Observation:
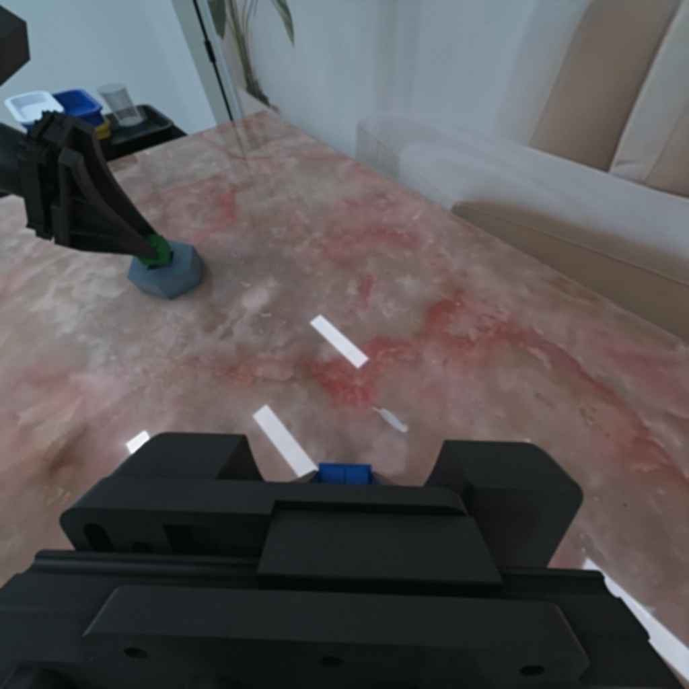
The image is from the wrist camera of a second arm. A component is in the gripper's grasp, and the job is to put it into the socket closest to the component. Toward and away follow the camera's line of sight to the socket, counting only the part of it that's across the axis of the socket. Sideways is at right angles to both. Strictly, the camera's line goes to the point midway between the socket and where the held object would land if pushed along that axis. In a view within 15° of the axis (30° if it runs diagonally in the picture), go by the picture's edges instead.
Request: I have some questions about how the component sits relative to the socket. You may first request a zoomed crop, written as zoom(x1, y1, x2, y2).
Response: zoom(110, 220, 210, 320)
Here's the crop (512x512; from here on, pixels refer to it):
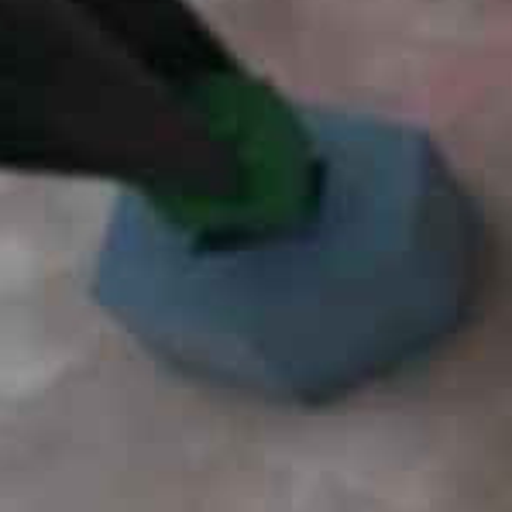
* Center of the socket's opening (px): [262, 206]
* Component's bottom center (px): [245, 183]
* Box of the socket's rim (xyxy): [189, 157, 330, 257]
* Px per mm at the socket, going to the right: 3.9
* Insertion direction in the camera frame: [0.00, 0.47, 0.88]
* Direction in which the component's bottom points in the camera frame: [-0.05, 0.49, 0.87]
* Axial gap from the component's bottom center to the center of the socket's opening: 9.7 mm
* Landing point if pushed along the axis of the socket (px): [269, 211]
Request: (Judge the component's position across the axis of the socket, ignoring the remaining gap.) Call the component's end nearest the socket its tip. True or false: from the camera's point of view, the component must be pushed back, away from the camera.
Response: True
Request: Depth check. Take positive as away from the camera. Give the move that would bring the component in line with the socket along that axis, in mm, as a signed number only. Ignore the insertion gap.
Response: +3.5
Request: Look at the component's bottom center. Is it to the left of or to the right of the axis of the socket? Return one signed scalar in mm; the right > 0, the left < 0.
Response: 0.5
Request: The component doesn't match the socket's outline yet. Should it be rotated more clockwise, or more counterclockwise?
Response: It should be rotated more clockwise.
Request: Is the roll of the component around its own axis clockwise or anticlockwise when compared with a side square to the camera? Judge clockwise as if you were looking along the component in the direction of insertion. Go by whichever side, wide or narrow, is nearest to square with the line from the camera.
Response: Clockwise
